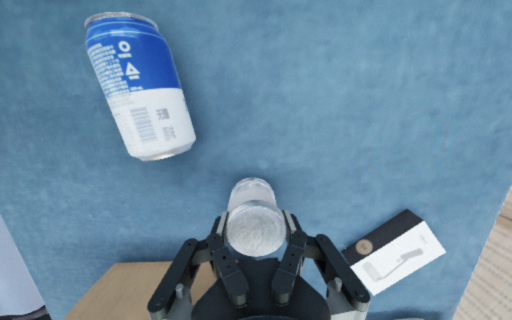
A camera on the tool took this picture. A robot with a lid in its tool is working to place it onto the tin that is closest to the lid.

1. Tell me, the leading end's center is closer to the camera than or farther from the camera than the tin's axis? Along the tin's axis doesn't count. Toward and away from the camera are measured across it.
Farther

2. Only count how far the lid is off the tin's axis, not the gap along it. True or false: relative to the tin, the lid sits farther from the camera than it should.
True

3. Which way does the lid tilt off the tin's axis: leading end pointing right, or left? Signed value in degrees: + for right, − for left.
-1

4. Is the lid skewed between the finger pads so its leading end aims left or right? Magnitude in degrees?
0°
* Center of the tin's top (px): (252,211)
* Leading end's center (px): (256,225)
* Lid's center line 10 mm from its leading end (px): (256,231)
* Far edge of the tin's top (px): (252,233)
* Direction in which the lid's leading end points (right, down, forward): [-0.03, -0.29, 0.96]
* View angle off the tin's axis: 33°
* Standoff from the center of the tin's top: 19.3 mm
